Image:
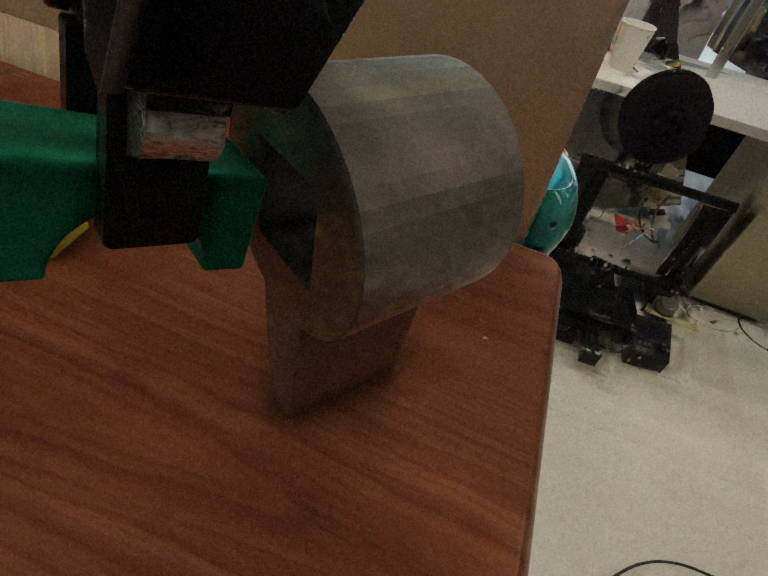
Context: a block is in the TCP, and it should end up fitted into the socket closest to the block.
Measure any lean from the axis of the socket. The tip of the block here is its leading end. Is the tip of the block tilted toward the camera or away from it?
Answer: away
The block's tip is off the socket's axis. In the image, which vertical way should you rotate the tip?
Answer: Up
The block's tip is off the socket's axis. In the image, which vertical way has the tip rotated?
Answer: Down
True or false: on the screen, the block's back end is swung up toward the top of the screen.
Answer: True
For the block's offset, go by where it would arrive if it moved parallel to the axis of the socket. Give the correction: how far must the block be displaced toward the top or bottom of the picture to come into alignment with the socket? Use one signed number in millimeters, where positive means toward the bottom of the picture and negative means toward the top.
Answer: +6.6 mm
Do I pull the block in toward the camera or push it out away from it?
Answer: Pull it in toward the camera, 18.6 mm.
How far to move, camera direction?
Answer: 18.6 mm toward the camera.
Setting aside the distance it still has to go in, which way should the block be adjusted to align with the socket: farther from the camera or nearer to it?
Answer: Nearer
